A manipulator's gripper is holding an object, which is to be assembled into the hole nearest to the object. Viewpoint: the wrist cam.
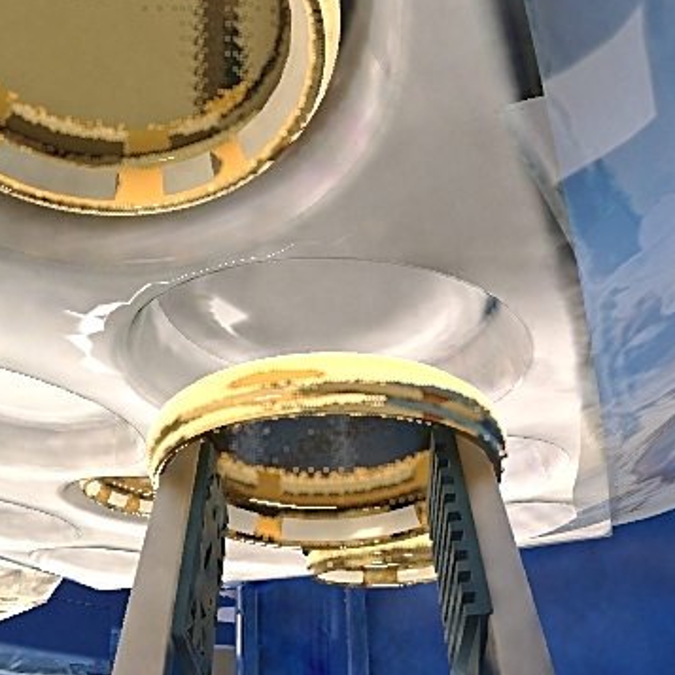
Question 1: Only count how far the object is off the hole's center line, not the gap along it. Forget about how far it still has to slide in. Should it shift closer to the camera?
No
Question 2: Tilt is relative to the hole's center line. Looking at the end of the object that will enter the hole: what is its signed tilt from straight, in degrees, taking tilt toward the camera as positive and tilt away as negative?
-8°
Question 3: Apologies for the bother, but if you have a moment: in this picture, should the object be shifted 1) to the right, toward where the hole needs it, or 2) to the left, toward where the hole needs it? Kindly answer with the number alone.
1
